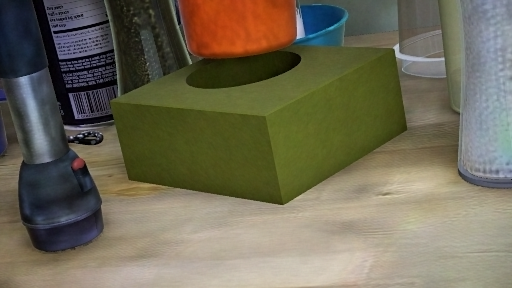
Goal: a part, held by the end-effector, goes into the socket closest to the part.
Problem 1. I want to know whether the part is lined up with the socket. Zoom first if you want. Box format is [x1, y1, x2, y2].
[130, 0, 350, 220]
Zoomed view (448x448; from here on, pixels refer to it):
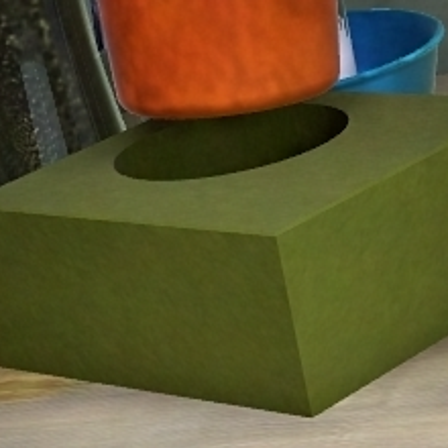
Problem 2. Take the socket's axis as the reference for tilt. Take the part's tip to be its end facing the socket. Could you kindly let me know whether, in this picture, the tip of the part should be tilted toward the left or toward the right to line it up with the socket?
The tip should be tilted toward the right.
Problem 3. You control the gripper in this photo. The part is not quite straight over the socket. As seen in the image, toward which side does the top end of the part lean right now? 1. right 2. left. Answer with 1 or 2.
1
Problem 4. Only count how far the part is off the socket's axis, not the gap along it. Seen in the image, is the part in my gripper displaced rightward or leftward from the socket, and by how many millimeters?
Rightward, 2 mm
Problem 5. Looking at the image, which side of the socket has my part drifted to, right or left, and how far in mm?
Right, 2 mm
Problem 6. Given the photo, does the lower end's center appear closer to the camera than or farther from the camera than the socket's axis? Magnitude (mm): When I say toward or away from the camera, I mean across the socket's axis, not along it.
Hard to tell from this view: probably between 4 mm closer and 7 mm farther. A closer look or another angle would help.
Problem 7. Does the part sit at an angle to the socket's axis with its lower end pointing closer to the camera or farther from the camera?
Closer
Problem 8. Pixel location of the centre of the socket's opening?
(230,140)
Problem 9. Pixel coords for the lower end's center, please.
(230,99)
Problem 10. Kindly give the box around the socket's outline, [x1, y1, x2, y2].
[113, 103, 348, 180]
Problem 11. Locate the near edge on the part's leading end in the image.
(235,116)
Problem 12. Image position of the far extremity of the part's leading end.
(226,84)
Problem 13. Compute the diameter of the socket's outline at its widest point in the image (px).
239 px
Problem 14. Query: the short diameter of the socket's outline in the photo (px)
62 px
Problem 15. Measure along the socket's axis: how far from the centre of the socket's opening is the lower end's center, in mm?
11 mm
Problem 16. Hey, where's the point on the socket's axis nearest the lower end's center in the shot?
(223,103)
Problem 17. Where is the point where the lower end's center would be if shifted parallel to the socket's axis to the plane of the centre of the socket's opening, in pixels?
(238,136)
